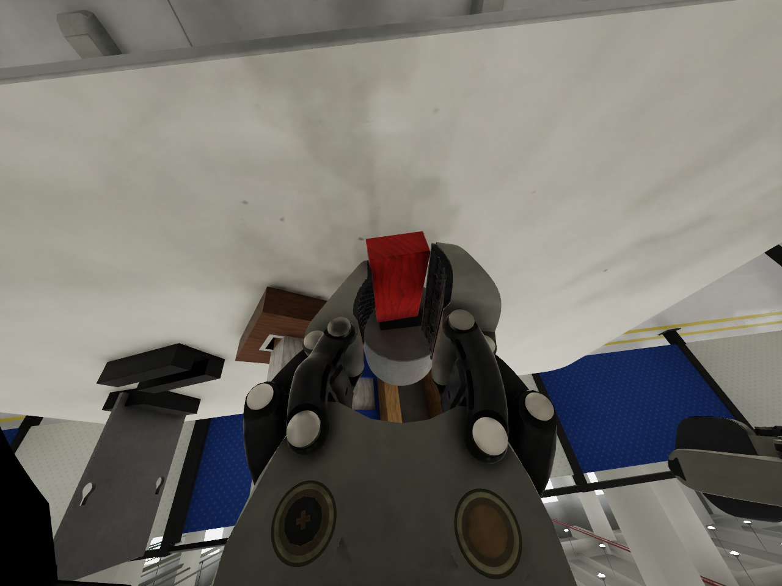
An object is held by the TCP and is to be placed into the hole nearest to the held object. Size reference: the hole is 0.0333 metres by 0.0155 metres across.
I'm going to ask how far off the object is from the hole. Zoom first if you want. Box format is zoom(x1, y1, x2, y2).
zoom(330, 220, 470, 360)
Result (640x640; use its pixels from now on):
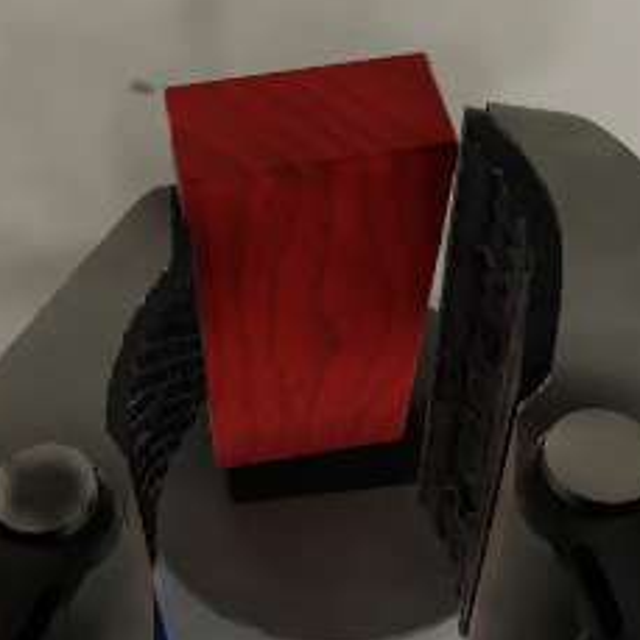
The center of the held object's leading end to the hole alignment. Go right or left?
right
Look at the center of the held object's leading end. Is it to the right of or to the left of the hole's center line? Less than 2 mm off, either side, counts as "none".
left
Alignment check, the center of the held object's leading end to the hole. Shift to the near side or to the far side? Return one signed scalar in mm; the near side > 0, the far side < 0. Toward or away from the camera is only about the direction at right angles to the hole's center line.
-0.5
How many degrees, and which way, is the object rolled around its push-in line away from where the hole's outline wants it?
3° counterclockwise.
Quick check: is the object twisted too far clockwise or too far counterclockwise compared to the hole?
counterclockwise
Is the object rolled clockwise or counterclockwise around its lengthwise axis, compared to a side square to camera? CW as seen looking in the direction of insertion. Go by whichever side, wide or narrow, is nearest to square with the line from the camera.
counterclockwise
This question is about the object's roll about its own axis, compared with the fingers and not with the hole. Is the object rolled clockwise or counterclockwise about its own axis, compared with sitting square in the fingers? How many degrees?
12° counterclockwise
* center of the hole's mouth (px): (333, 446)
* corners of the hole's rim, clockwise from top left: (218, 413), (431, 390), (452, 480), (227, 504)
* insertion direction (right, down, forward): [0.00, 0.55, 0.83]
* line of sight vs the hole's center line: 28°
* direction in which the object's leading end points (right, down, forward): [0.02, 0.56, 0.83]
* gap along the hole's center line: 2.0 mm
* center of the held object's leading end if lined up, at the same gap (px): (333, 439)
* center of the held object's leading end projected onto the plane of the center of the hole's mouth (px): (307, 447)
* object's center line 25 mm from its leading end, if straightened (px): (311, 350)
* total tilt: 1°
